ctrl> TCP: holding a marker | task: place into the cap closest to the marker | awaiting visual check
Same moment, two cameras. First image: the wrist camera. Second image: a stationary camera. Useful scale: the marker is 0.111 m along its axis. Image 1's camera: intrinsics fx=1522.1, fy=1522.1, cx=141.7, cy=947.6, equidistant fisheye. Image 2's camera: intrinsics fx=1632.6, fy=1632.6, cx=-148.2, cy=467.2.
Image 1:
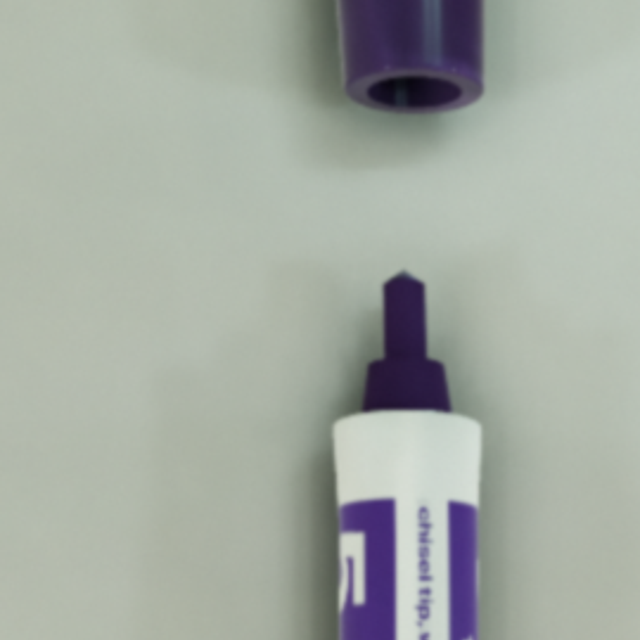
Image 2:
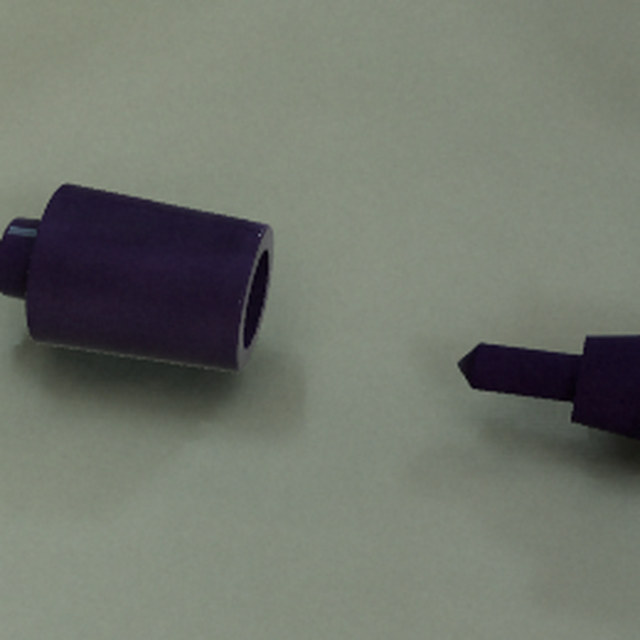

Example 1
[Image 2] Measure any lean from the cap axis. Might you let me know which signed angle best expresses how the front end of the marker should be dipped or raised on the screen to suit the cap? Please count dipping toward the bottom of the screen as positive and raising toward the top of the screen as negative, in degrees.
-3°
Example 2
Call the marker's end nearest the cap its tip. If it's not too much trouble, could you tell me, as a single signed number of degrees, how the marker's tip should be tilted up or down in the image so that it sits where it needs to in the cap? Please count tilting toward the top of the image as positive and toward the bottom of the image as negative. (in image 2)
+3°
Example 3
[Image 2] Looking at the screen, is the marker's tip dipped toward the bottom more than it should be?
Yes
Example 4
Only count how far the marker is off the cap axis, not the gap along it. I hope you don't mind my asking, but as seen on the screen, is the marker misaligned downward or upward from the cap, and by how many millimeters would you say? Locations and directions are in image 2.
Downward, 3.0 mm
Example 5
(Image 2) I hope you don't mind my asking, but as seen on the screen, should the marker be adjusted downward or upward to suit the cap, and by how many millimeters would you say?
Upward, 3.0 mm
